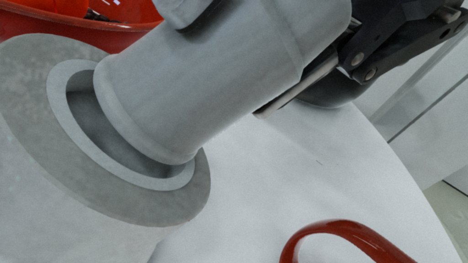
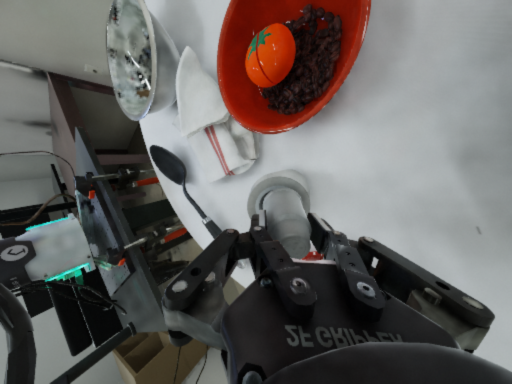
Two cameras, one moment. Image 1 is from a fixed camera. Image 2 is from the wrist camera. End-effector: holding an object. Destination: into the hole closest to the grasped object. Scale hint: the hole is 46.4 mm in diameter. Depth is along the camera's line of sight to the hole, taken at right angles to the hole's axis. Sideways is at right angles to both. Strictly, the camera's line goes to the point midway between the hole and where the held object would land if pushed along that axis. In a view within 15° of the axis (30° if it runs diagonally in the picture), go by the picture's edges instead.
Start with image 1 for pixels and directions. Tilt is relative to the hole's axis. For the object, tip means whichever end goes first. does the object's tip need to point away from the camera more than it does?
no

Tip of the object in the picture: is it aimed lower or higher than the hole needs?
higher

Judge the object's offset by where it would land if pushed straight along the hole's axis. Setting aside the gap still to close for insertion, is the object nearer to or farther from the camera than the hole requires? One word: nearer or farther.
farther

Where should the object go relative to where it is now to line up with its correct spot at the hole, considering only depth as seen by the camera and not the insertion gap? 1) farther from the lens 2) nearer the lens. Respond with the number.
2

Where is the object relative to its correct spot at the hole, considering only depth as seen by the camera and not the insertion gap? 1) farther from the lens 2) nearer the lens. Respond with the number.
1
